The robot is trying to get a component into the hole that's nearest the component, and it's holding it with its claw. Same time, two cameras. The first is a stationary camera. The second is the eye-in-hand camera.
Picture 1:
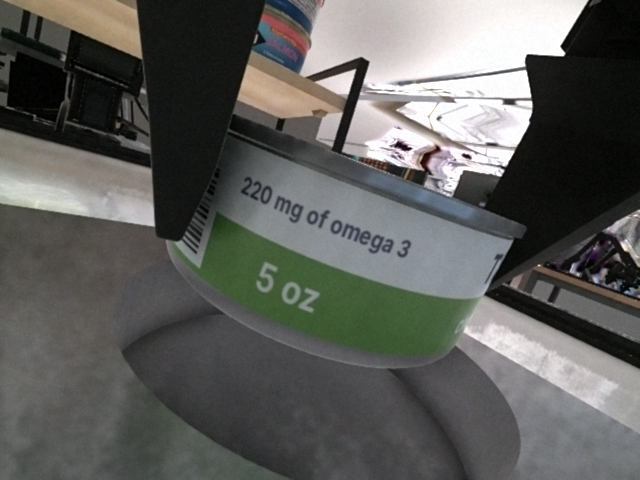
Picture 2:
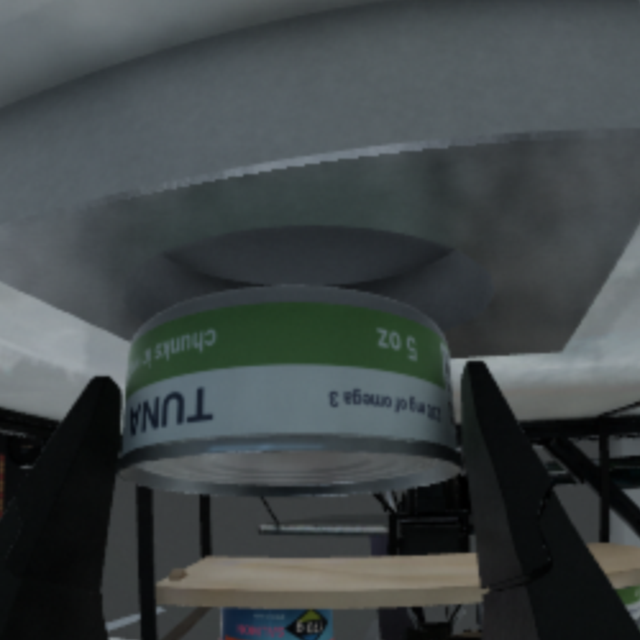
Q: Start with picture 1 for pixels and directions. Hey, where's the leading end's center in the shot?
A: x=313, y=276
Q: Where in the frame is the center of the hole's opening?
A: x=322, y=323
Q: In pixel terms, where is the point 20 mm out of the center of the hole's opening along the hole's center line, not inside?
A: x=350, y=244
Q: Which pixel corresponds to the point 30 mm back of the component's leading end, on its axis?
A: x=351, y=180
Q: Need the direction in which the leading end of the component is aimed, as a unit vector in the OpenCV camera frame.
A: [-0.35, 0.90, 0.25]
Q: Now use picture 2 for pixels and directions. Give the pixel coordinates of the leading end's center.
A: x=288, y=348
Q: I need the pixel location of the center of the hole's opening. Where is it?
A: x=308, y=306
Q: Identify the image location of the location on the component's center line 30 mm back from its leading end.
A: x=289, y=461
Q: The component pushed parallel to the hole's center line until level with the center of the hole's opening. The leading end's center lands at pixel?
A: x=288, y=331
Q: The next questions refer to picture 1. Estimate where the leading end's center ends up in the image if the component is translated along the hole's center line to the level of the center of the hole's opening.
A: x=308, y=290
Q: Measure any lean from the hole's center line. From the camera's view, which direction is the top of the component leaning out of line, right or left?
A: Right
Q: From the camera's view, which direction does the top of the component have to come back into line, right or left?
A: Left
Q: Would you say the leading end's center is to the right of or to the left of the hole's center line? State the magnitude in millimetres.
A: left, 6.2 mm
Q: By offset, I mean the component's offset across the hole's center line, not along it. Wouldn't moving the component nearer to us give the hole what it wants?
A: Yes
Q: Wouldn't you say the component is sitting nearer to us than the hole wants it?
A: No
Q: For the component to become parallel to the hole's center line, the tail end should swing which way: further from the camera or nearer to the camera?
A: further
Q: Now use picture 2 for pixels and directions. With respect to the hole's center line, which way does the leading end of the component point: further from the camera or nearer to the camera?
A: further
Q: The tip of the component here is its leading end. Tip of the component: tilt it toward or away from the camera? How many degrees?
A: Toward, 6°
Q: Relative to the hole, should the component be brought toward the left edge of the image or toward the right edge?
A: It should be brought toward the right edge.
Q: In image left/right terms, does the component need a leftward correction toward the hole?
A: No
